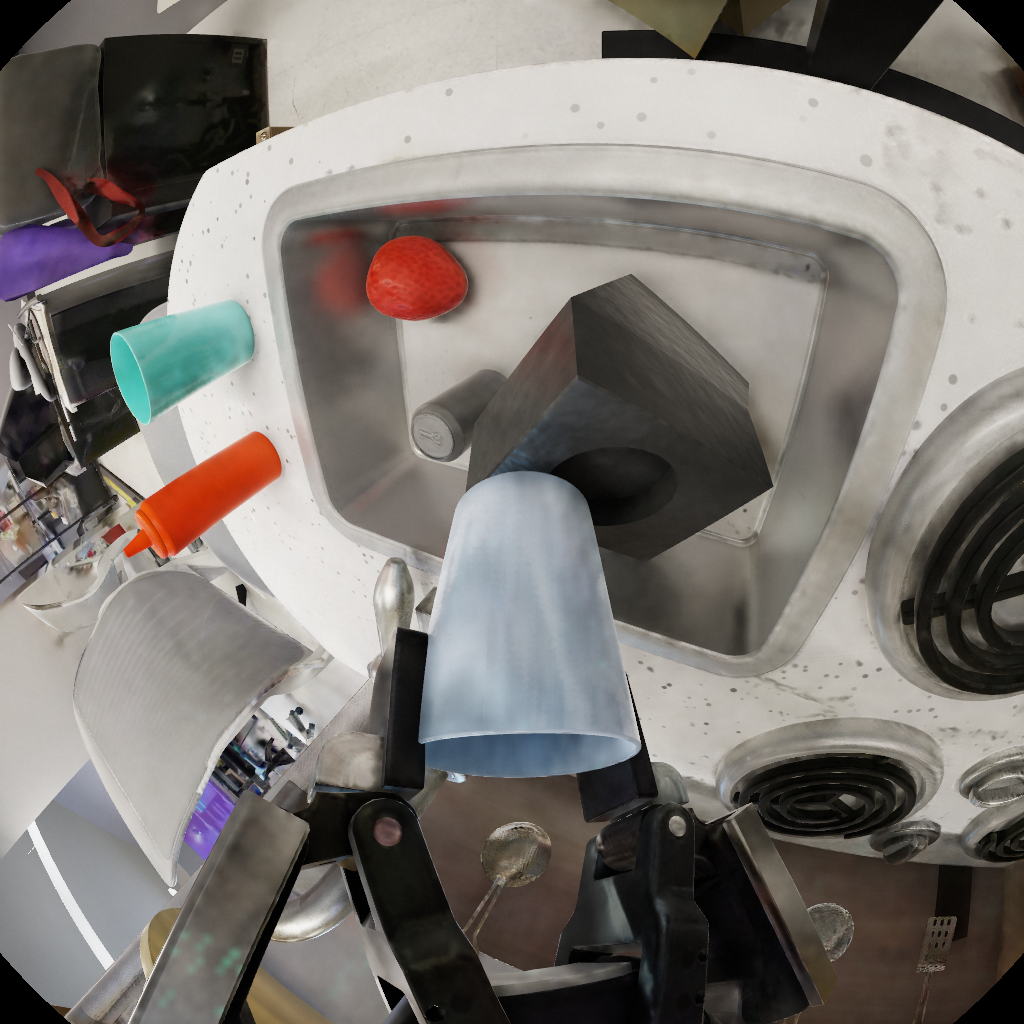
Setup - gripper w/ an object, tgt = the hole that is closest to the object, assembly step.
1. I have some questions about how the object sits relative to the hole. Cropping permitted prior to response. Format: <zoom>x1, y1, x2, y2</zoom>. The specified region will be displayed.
<zoom>270, 290, 890, 910</zoom>
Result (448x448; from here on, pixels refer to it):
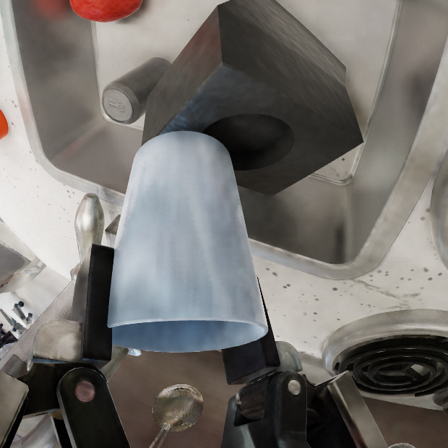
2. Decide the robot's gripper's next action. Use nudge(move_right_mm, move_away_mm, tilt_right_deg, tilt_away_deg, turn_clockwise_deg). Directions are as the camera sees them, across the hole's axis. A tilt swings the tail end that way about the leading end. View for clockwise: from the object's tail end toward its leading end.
nudge(25.9, 6.5, -5, 10, 0)
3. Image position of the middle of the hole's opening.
(246, 145)
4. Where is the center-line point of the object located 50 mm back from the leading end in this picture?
(186, 290)
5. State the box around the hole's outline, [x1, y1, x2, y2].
[197, 113, 294, 170]
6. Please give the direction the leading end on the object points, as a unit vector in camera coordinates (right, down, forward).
[-0.01, -0.74, 0.67]
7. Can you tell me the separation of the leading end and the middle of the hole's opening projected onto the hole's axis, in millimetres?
13.1 mm
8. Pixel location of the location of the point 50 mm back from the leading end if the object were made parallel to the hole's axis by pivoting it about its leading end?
(176, 297)
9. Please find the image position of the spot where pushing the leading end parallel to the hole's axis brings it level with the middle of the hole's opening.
(183, 137)
